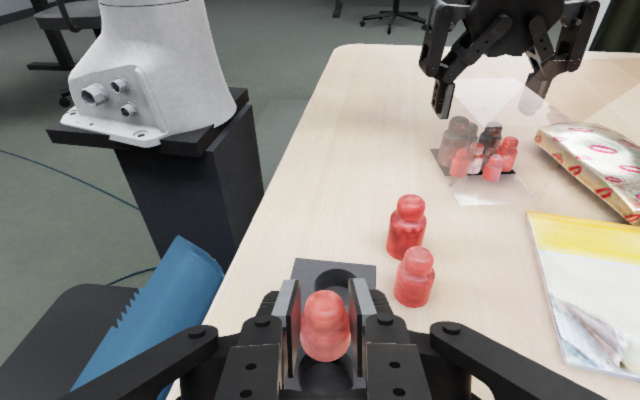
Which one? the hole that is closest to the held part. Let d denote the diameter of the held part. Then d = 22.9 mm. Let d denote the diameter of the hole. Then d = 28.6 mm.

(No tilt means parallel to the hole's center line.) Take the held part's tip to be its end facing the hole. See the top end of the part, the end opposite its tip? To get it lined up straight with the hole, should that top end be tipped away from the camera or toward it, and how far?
Away from the camera, 5 degrees.
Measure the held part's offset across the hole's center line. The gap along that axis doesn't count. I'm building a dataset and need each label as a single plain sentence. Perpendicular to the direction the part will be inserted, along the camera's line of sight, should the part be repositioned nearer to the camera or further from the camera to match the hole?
It should be repositioned nearer to the camera.
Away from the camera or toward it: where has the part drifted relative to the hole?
Away from it
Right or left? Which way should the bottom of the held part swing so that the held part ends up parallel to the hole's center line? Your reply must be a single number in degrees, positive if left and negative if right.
1
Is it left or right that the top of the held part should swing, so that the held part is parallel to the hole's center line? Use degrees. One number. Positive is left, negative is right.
-1
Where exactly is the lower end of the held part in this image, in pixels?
(325, 336)
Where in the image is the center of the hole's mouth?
(326, 372)
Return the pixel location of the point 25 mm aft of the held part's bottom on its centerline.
(324, 308)
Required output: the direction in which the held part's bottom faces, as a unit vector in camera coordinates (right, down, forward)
[0.03, 0.72, 0.69]
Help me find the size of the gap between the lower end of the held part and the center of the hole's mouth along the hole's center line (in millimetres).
27 mm
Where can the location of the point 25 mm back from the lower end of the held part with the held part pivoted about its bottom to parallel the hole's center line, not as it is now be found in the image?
(325, 304)
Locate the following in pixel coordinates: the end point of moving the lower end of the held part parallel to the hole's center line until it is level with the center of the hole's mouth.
(325, 366)
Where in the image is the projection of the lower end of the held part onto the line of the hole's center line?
(326, 343)
